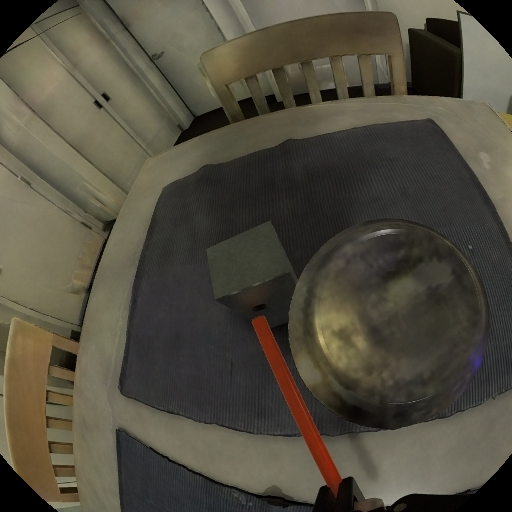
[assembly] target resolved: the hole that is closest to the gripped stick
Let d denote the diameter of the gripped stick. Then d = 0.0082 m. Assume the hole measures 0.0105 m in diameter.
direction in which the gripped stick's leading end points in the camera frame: [-0.37, -0.74, 0.57]
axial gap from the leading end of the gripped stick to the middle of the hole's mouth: 6.4 mm
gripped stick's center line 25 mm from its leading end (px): [275, 358]
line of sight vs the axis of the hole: 71°
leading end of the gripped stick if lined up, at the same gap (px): [262, 317]
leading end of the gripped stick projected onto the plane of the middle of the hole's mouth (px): [255, 309]

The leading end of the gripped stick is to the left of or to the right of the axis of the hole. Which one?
left

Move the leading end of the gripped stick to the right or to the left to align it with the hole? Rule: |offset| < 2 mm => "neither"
right

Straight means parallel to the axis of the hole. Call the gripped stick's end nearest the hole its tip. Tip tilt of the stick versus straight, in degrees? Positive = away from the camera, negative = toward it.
+4°

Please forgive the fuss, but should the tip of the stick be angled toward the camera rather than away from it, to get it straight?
Yes

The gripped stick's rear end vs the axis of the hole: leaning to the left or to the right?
right

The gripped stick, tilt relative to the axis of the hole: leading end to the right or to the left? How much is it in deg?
left, 7°
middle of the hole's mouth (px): [259, 307]
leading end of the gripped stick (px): [258, 319]
